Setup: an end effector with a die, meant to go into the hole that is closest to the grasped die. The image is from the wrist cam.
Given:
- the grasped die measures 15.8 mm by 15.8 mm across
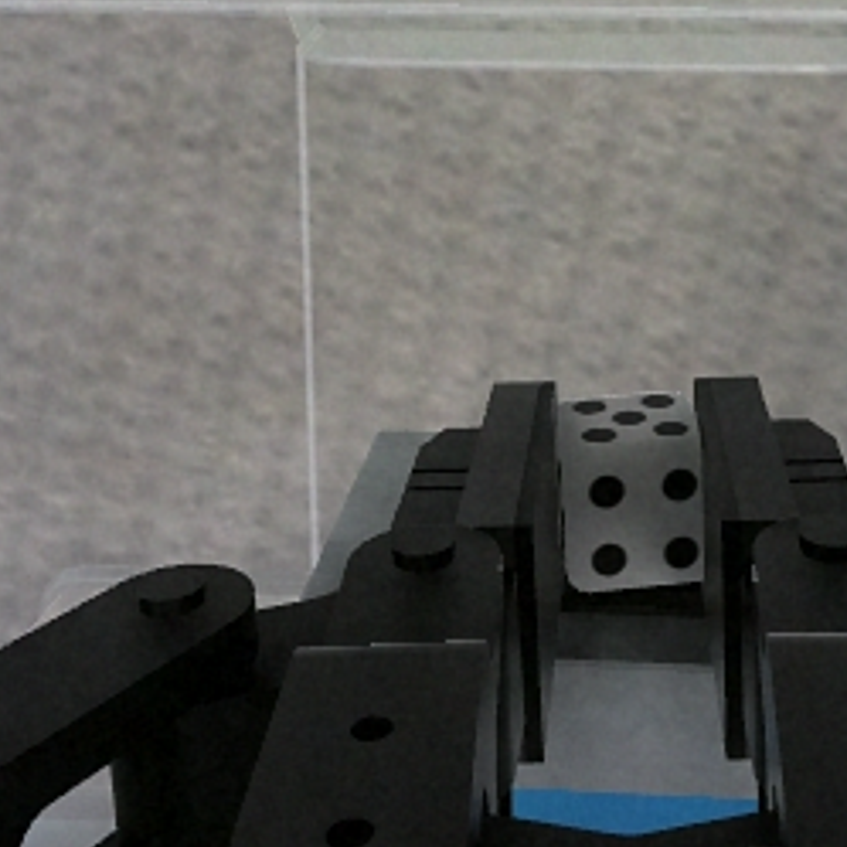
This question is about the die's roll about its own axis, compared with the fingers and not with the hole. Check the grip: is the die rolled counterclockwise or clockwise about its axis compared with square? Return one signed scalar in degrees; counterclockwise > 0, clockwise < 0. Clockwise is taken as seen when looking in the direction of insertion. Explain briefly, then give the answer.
Across its leading end, its midline runs from (562, 563) to (704, 549)
Square in the fingers, that would run from (561, 557) to (706, 554)
So it's rolled about 9° counterclockwise
=> 9

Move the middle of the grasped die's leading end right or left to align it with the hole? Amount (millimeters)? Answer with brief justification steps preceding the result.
Leading end at (633, 556), hole at (648, 559)
Gap along the axis ≈ 4.4 mm
Pushed straight in, it lands at (632, 593)
Its miss has a component of 14.8 px left
Scale that way ≈ 9.09 px/mm
Offset = 14.8 / 9.09 = 1.6 mm
=> 1.6 mm right

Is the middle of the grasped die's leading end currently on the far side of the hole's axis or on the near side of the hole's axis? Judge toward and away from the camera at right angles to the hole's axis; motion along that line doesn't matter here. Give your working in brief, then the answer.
Leading end at (633, 556), hole at (648, 559)
Gap along the axis ≈ 4.4 mm
Pushed straight in, it lands at (632, 593)
Its miss has a component of 34.9 px to the near side
Scale that way ≈ 4.52 px/mm
Offset = 34.9 / 4.52 = 7.7 mm
=> near side

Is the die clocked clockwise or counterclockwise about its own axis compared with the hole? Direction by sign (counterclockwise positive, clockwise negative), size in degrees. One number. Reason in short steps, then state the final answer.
Across its leading end, its midline runs from (562, 563) to (704, 549)
Matched to the hole, that would run from (561, 556) to (706, 555)
So it's rolled about 10° counterclockwise
=> 10
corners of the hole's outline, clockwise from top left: (562, 514), (734, 521), (745, 610), (551, 602)
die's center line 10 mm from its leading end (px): (630, 469)
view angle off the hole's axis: 62°
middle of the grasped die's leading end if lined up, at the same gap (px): (649, 523)
